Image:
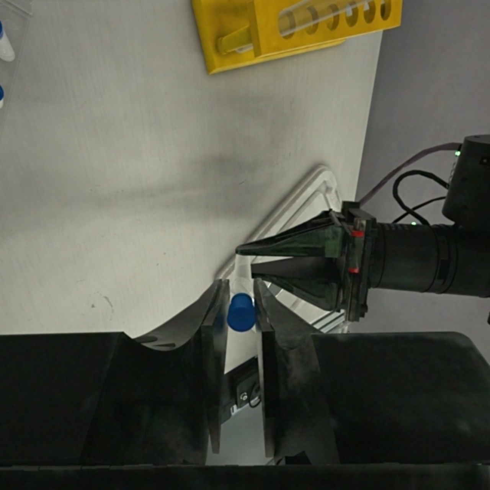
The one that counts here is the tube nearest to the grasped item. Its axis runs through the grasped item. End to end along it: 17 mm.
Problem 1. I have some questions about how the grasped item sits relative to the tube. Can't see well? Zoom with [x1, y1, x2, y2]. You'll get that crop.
[200, 240, 300, 340]
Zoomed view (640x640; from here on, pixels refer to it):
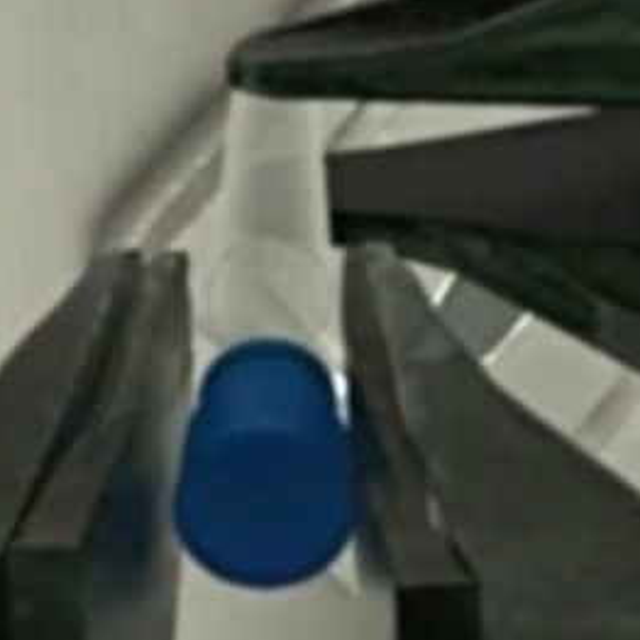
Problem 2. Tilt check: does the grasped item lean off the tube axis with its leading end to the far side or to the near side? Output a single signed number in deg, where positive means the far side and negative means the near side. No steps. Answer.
-3
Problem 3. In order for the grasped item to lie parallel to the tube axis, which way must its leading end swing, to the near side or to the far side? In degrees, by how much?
3° to the far side
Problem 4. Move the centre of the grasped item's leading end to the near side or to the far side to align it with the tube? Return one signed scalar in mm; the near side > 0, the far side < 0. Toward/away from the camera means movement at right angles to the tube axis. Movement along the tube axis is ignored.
-5
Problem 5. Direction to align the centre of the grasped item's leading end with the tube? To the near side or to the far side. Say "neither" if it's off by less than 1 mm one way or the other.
Far side
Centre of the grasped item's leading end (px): (268, 391)
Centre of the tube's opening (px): (270, 297)
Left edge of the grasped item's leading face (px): (198, 389)
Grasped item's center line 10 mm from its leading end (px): (265, 459)
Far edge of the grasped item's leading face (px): (267, 453)
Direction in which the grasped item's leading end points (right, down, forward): [0.01, -0.30, 0.95]
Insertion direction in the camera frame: [0.00, -0.25, 0.97]
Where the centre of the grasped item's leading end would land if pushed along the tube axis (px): (271, 252)
